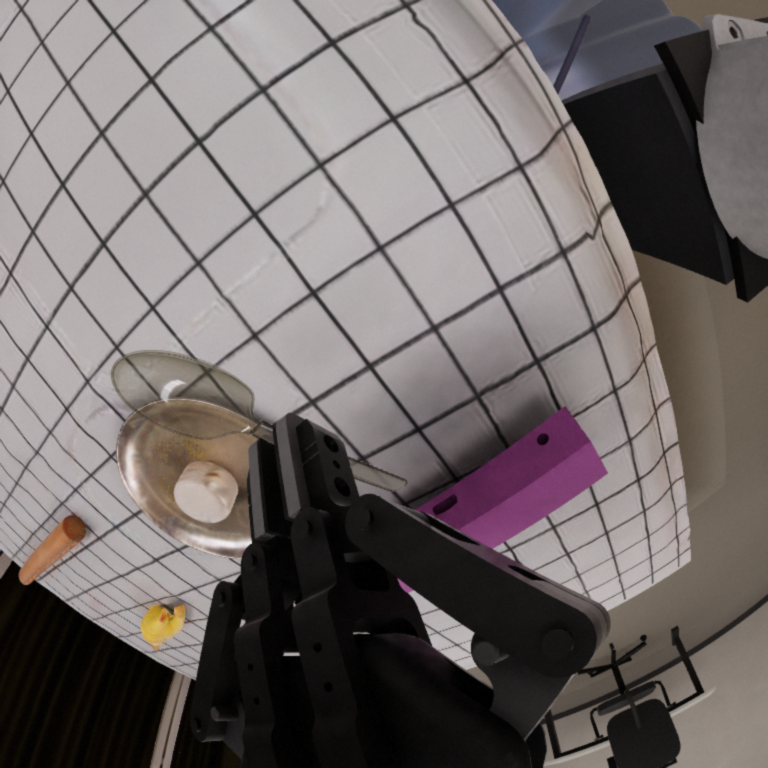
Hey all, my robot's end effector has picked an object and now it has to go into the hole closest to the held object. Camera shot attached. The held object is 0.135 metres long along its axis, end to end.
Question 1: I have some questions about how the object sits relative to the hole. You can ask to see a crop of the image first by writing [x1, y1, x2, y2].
[320, 420, 490, 590]
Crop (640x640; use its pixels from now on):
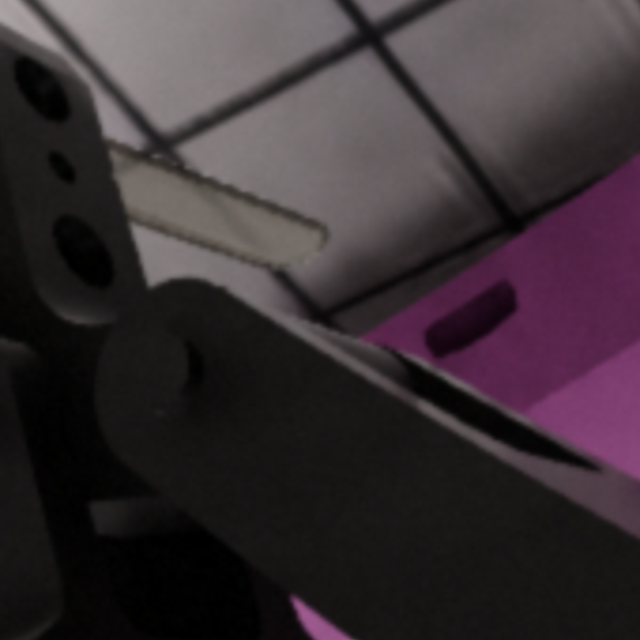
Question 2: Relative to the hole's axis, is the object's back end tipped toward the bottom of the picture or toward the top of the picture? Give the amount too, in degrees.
Down, 3 deg
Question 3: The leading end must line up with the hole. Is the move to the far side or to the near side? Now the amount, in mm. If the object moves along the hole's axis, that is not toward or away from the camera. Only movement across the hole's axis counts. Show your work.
Leading end at (313, 254), hole at (471, 322)
Gap along the axis ≈ 22.9 mm
Pushed straight in, it lands at (413, 301)
Its miss has a component of 61.1 px to the far side
Scale that way ≈ 5.91 px/mm
Offset = 61.1 / 5.91 = 10.3 mm
Answer: Near side, 10.3 mm
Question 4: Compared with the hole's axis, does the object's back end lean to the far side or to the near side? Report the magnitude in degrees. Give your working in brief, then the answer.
Leading end at (313, 254)
30 mm back along its center line: (161, 196)
If it were straight, that would be at (153, 175)
The difference has a component of 15.7 px to the near side
At about 5.97 px/mm, that's 15.7 / 5.97 = 2.6 mm
Its back end leans asin(2.6 / 30) = 5° that way, so its leading end points to the far side
Answer: Near side, 5 deg
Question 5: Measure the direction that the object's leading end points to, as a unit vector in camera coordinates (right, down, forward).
[0.60, 0.41, 0.69]
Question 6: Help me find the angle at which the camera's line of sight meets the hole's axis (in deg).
35 deg
